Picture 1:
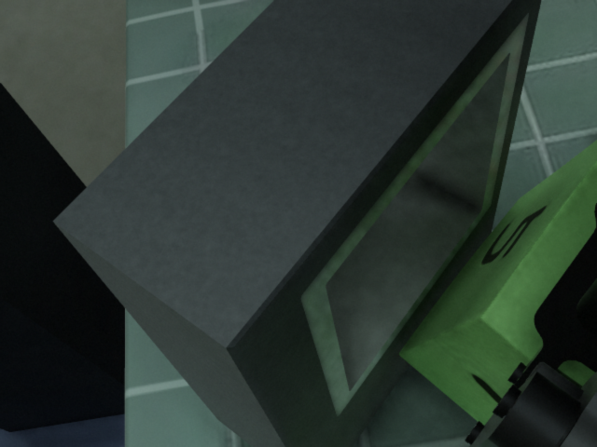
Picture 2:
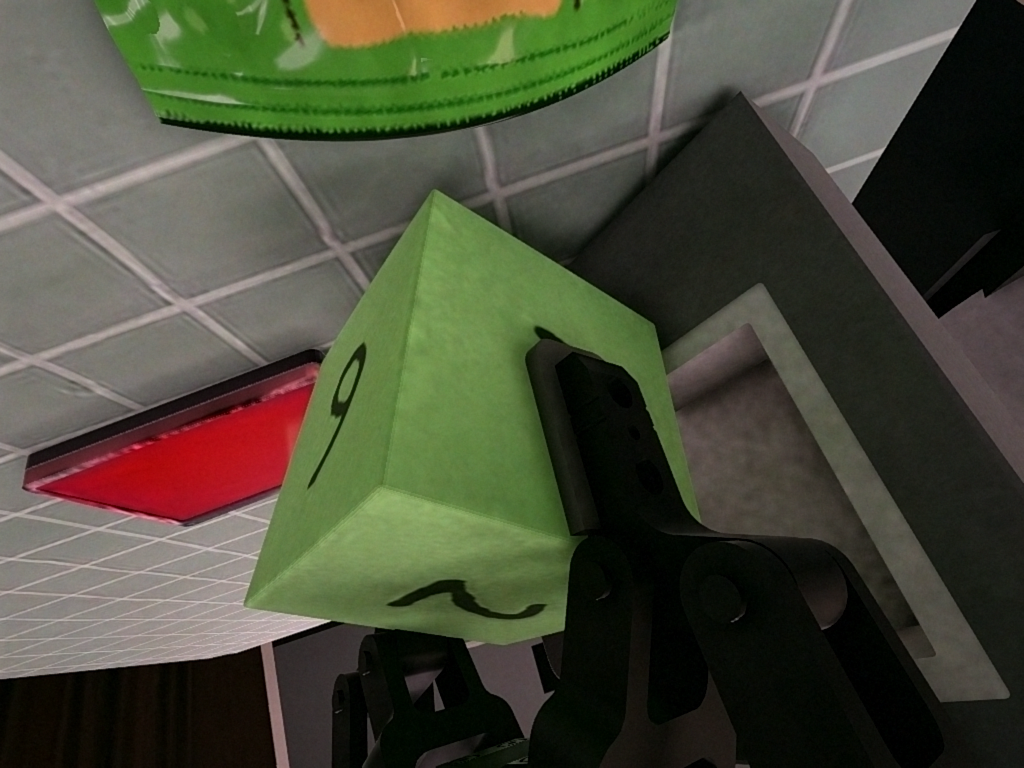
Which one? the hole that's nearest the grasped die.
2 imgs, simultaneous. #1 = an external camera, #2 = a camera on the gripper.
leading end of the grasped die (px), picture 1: (501, 242)
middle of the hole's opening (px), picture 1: (421, 238)
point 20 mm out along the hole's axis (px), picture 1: (489, 277)
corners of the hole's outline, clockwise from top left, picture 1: (511, 50), (481, 210), (348, 392), (325, 284)
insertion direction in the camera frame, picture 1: [-0.78, -0.48, 0.39]
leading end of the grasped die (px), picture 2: (581, 486)
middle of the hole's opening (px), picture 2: (689, 517)
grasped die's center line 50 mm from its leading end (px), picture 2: (425, 429)
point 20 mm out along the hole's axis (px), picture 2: (641, 526)
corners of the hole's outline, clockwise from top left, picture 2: (559, 443), (750, 320), (938, 658), (636, 687)
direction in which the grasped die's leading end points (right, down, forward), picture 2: [0.81, 0.37, 0.46]
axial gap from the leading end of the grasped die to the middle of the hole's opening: 14.7 mm
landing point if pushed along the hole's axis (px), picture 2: (616, 483)
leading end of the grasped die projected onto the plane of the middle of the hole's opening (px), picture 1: (456, 217)
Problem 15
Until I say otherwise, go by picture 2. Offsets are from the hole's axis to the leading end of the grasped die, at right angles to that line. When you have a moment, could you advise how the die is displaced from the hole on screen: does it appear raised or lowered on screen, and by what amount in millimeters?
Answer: Raised, 11.7 mm
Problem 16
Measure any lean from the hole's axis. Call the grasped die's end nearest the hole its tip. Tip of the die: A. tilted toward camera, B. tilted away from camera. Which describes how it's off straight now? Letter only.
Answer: A
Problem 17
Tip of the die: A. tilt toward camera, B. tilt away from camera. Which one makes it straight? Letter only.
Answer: B
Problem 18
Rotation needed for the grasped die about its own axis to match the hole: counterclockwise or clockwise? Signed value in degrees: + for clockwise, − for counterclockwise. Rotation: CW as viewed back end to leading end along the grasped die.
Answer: +1
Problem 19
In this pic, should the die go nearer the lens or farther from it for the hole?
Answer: Nearer
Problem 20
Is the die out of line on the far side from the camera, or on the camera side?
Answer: On the far side from the camera, 22.4 mm.
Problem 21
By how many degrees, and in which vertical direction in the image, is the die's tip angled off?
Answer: 19° down
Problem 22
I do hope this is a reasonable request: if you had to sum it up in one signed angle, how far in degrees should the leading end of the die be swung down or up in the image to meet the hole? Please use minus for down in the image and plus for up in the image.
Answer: +19°
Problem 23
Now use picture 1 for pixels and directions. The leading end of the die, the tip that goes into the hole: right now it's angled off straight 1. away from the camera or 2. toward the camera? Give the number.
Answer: 2
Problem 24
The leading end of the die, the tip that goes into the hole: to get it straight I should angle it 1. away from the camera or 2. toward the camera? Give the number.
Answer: 1
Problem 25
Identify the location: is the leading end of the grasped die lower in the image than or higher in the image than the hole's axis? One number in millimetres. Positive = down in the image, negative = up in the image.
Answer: -9.8
